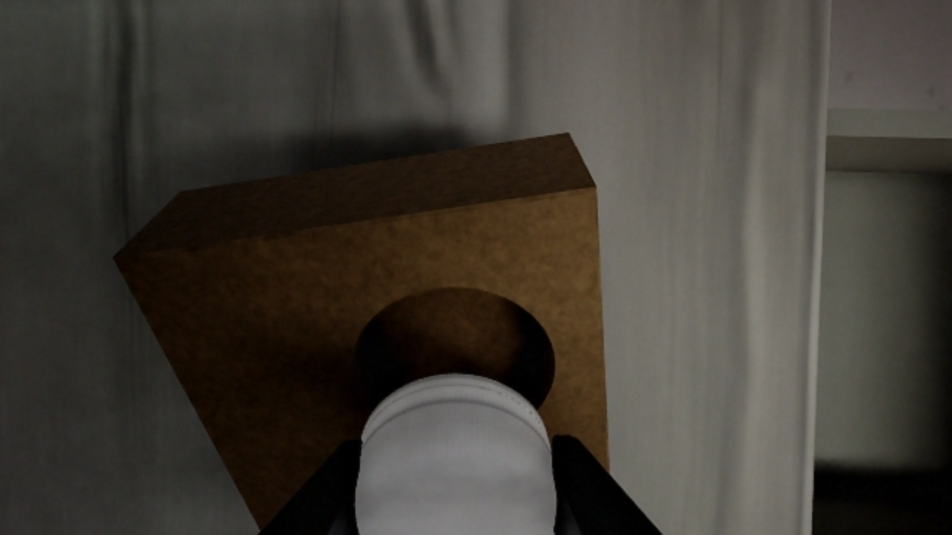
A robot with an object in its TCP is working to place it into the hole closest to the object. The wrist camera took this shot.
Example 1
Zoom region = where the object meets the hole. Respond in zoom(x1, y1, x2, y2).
zoom(270, 85, 720, 535)
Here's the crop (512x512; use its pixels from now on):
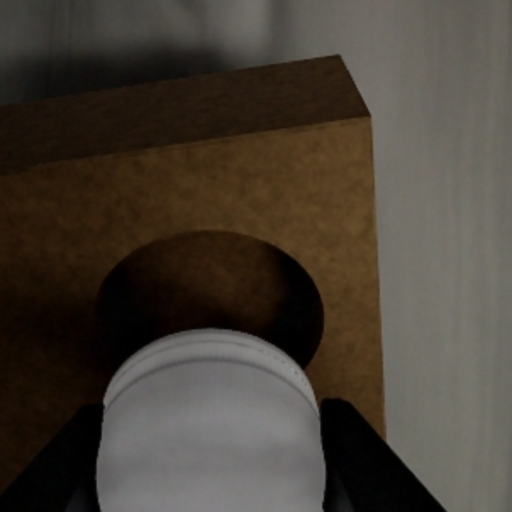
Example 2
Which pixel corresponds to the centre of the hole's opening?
(208, 327)
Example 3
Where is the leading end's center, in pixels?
(209, 416)
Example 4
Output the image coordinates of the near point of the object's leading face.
(210, 327)
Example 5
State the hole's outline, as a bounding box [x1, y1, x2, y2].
[92, 230, 324, 408]
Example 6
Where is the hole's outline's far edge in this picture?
(208, 408)
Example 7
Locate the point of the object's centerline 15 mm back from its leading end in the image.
(209, 495)
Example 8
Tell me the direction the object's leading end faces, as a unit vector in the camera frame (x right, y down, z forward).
[-0.03, -0.41, 0.91]
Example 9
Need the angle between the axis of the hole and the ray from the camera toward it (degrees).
41°
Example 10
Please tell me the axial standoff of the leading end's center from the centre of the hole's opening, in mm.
8.8 mm
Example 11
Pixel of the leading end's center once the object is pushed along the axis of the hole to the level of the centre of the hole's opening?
(210, 374)
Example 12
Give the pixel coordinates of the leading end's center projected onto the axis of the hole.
(208, 367)
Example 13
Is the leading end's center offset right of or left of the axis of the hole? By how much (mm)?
right, 0.3 mm
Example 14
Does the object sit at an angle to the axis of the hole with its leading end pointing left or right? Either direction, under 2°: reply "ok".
ok
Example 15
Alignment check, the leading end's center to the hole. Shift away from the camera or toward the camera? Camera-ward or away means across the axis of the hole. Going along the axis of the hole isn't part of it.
toward
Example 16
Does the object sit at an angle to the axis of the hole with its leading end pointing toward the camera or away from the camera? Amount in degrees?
away, 7°
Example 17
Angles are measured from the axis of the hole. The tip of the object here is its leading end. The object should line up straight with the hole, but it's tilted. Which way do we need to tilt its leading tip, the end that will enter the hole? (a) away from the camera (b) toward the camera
b
